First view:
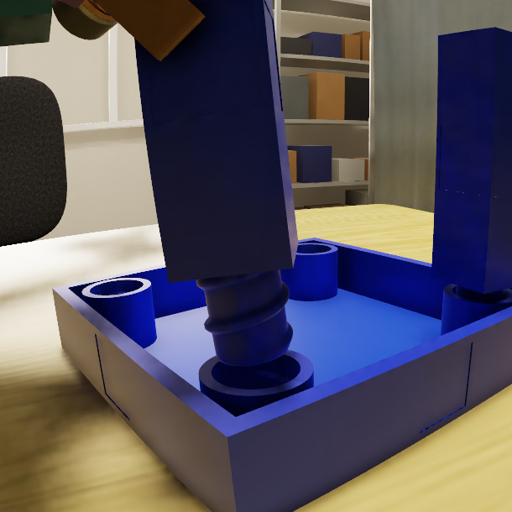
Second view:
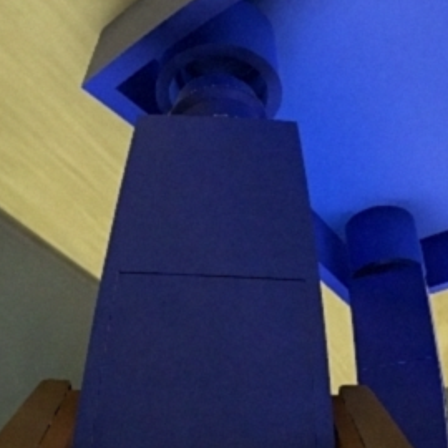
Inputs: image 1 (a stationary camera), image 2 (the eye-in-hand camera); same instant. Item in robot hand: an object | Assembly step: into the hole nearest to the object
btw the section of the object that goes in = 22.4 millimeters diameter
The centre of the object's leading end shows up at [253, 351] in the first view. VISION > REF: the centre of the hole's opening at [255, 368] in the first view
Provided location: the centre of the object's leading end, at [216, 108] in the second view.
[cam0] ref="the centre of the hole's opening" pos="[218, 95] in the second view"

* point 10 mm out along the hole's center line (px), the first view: [253, 334]
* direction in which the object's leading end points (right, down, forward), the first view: [0.10, 0.94, 0.34]
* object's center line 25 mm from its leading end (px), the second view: [214, 175]
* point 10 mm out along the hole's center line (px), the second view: [218, 121]
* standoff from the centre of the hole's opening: 5 mm
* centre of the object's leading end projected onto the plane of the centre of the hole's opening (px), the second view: [217, 94]
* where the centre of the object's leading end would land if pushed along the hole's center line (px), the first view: [254, 369]
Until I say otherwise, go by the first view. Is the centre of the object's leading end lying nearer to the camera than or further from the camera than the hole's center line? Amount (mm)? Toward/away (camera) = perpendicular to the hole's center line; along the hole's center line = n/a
0 mm
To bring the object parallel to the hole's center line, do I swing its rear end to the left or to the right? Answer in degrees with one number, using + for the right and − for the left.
+6
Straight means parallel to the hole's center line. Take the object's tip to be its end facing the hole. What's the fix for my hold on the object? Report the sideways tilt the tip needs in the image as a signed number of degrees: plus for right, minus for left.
-6°
